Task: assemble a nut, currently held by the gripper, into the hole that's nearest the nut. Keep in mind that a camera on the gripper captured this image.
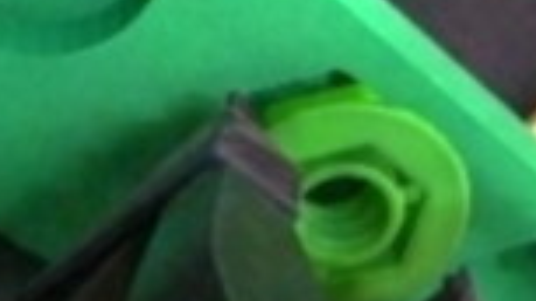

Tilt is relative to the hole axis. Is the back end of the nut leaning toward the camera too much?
Yes
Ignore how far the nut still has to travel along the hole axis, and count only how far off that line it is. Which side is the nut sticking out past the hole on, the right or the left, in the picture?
right
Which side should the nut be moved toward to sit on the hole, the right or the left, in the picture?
left
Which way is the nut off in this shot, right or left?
It's off to the right.
